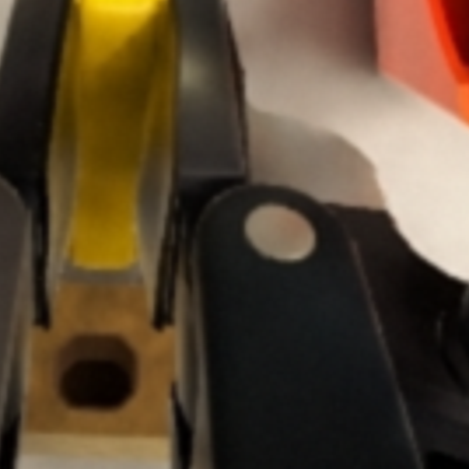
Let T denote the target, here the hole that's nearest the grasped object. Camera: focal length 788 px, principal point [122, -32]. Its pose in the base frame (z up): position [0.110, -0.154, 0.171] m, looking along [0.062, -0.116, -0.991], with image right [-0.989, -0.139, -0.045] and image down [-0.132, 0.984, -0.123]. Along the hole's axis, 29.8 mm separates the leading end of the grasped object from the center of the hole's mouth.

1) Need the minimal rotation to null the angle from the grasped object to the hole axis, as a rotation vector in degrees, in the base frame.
[-11, -1, -1]

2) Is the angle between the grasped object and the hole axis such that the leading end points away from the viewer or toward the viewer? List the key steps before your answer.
If it were straight, the grasped object would be seen about 23° from end-on
It's seen about 34° from end-on
Its back end leans 34 - 23 = 11° away from the viewer, so its leading end points toward the viewer
Answer: Toward

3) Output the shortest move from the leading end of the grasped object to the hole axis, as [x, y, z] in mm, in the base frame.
[-1.2, 8.0, 5.8]

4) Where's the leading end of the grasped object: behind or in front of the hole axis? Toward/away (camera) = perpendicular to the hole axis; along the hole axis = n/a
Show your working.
Leading end at [102, 245], hole at [96, 370]
Gap along the axis ≈ 29.8 mm
Pushed straight in, it lands at [98, 312]
Its miss has a component of 58.6 px away from the viewer
Scale that way ≈ 5.9 px/mm
Offset = 58.6 / 5.9 = 9.9 mm
Answer: Behind

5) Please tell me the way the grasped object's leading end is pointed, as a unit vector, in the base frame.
[-0.02, 0.73, -0.69]

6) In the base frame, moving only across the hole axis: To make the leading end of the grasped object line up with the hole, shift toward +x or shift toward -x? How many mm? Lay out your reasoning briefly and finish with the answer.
Move to the right ≈ 0.2 mm, along [-1.00, -0.08, -0.05]
Move away from the viewer ≈ -9.9 mm, along [0.09, -0.81, -0.58]
x: 0.2 × -1.0 + -9.9 × 0.09 = -1.1 mm
Answer: 1.1 mm -x

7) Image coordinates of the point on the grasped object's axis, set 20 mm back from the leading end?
[108, 160]

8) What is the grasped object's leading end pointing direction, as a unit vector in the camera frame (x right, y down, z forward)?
[-0.05, 0.80, 0.60]
